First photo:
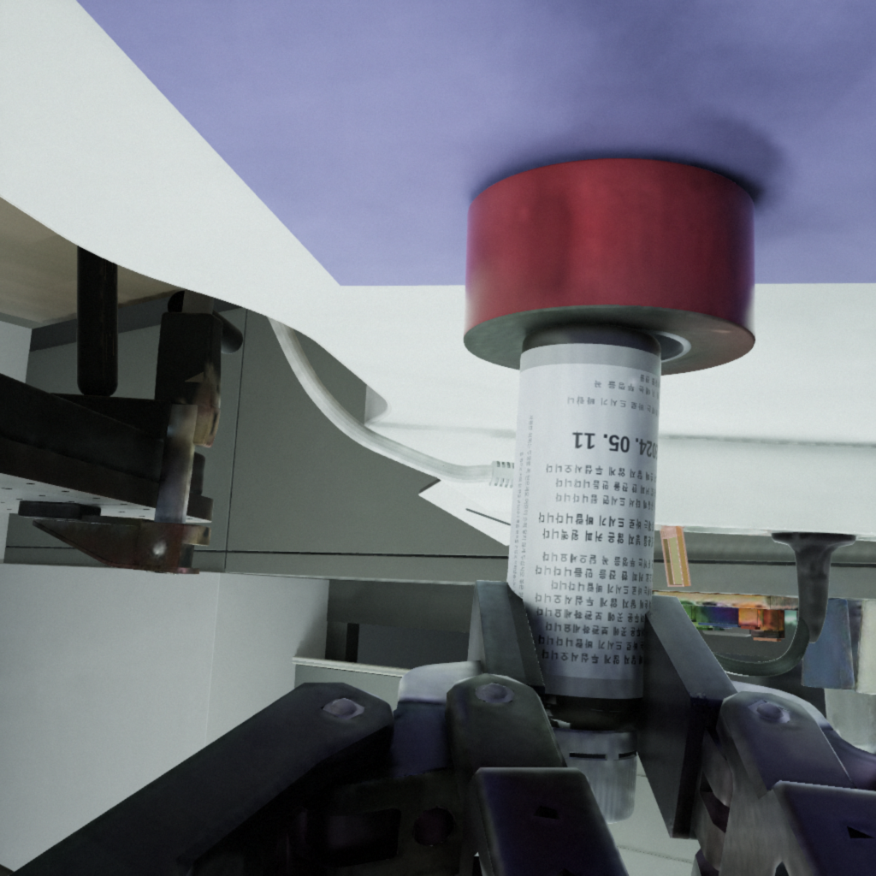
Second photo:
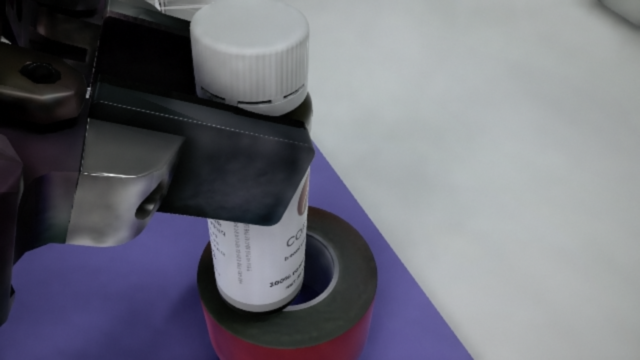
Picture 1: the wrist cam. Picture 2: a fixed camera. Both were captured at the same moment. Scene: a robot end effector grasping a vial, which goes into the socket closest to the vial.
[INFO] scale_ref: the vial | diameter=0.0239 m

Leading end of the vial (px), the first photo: (591, 338)
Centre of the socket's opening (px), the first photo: (606, 348)
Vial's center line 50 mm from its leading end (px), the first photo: (576, 632)
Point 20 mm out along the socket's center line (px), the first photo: (603, 457)
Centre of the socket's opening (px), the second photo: (287, 265)
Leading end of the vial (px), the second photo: (260, 281)
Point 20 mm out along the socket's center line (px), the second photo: (287, 218)
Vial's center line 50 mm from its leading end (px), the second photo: (254, 144)
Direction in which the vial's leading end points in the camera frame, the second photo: [-0.06, 0.72, 0.69]
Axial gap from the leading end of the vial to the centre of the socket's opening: 0.5 mm
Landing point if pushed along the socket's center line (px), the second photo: (260, 282)
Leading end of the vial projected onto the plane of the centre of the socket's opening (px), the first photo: (591, 335)
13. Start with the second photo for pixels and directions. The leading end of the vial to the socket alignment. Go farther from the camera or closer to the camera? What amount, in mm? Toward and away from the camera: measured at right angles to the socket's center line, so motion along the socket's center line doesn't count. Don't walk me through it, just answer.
Farther, 5.5 mm
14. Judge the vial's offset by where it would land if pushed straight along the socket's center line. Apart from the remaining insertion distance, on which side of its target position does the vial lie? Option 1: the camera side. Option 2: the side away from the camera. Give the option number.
1
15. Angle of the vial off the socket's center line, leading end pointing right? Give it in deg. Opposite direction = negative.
-1
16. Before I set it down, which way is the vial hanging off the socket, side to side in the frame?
Left
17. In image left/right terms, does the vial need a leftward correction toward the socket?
No
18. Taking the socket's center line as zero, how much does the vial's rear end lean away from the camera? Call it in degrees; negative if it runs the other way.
-1
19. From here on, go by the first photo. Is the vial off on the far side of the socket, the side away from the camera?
No
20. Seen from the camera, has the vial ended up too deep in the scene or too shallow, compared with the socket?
Too shallow
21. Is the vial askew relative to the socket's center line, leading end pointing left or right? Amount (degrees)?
Right, 1°
